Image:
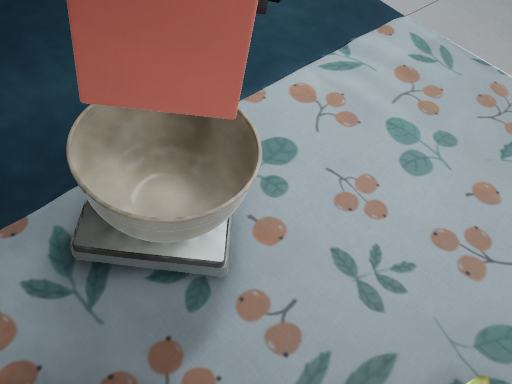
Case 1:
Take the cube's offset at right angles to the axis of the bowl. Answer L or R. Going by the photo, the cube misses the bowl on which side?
R

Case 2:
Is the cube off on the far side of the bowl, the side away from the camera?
No

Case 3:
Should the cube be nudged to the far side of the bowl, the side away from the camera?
Yes

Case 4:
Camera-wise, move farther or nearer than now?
Farther
